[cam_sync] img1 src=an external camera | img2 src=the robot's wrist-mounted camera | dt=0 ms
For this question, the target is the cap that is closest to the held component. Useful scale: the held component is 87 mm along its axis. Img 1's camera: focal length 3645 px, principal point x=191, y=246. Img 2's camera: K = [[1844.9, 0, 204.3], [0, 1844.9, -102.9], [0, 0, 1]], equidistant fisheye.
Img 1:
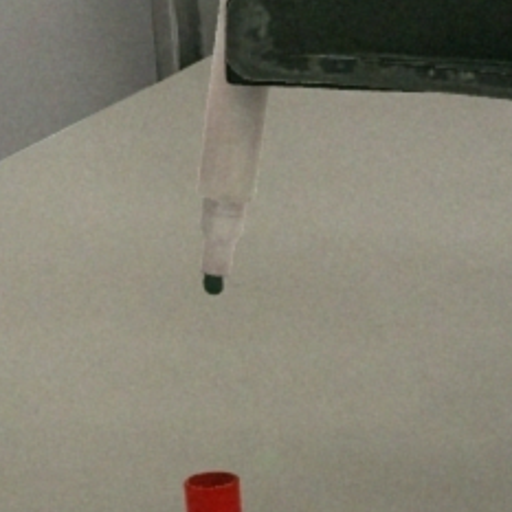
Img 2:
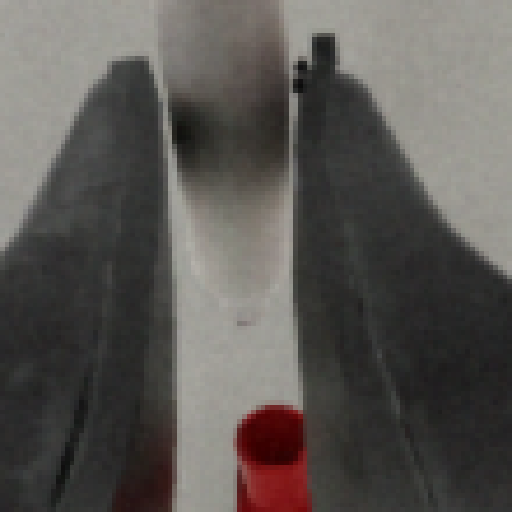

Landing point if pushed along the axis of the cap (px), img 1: x=227, y=477
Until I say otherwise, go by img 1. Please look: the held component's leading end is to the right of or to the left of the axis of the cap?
Right
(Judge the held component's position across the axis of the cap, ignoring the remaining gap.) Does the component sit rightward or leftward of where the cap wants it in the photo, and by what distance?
Rightward, 2.6 mm
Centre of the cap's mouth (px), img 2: x=273, y=437
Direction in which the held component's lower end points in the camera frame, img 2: [0.05, 0.56, 0.83]
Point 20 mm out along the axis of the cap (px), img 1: x=200, y=358
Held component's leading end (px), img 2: x=246, y=314
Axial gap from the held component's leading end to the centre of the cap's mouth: 30.0 mm
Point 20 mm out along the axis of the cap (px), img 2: x=251, y=346
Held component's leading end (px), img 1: x=211, y=295
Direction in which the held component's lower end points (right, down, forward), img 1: [-0.13, 0.98, 0.17]
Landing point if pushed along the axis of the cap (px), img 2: x=280, y=456
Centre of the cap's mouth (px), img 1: x=211, y=479
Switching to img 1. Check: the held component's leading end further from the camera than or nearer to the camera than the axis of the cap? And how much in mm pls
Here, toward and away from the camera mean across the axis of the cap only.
Further, 0.5 mm
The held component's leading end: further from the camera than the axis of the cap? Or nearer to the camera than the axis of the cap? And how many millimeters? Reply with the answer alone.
Further, 0.5 mm
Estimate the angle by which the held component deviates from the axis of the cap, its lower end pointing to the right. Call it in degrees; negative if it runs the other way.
-12.2
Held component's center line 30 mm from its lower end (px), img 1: x=237, y=105
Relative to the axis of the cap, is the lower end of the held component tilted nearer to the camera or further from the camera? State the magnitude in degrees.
Nearer, 4.5 degrees
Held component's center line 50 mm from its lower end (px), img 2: x=225, y=76
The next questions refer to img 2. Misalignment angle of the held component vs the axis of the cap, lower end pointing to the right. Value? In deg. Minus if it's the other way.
-2.9
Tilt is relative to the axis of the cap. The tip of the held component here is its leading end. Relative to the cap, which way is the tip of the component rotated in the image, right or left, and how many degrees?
Left, 2.9 degrees
